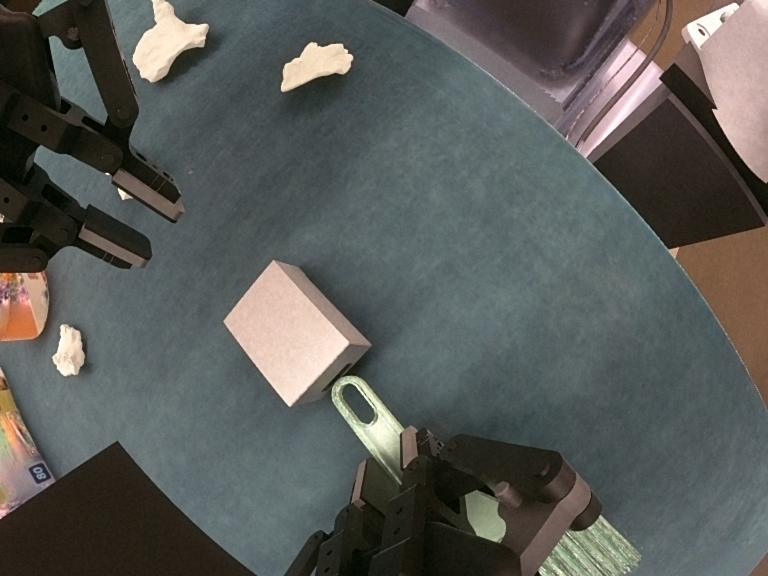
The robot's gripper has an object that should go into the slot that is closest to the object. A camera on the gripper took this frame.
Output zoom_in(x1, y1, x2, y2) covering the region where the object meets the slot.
zoom_in(280, 360, 440, 520)
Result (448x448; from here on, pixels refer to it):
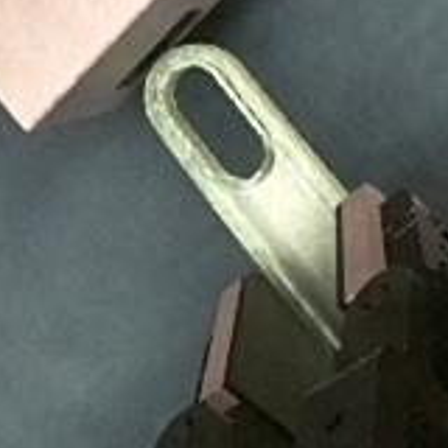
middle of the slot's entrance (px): [158, 49]
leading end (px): [166, 55]
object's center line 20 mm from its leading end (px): [229, 136]
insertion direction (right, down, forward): [-0.69, -0.65, 0.31]
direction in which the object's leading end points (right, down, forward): [-0.62, -0.71, 0.34]
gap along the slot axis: 1.4 mm
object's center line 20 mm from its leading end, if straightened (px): [237, 130]
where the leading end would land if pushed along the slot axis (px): [162, 50]
